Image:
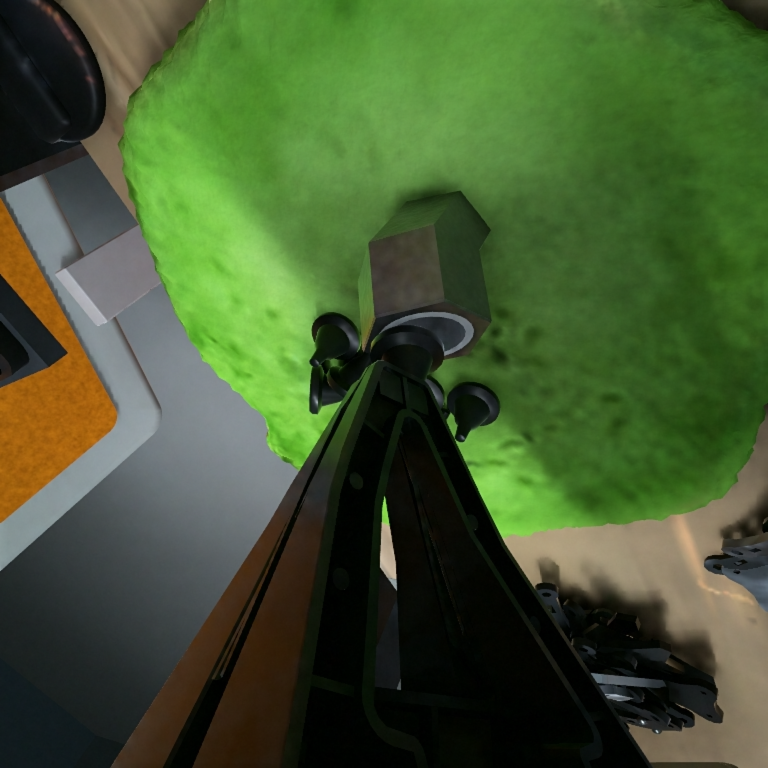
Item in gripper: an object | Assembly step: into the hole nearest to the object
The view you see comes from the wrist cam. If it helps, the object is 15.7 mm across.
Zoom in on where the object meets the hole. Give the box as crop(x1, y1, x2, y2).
crop(290, 230, 520, 460)
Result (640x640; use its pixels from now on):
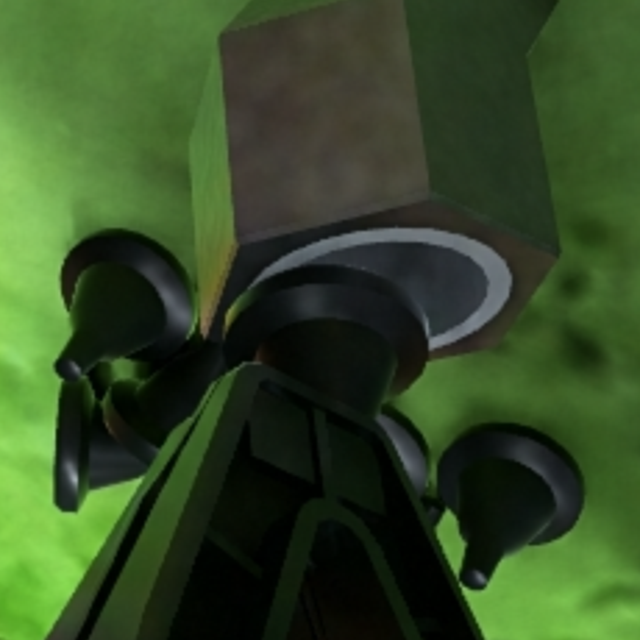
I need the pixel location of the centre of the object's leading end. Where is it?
[326, 324]
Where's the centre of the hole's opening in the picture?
[376, 299]
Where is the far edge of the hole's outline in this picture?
[381, 350]
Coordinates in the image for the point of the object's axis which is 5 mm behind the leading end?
[325, 376]
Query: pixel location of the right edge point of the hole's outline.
[489, 286]
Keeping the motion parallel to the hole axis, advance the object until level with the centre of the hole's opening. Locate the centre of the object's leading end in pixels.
[323, 301]
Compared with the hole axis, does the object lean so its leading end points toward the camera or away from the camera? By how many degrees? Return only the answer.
away, 12°
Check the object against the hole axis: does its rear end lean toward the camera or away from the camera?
toward
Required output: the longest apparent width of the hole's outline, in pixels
224 px
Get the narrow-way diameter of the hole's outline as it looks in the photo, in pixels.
108 px
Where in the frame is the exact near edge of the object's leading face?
[318, 255]
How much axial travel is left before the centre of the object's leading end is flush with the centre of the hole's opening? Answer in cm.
0.20 cm
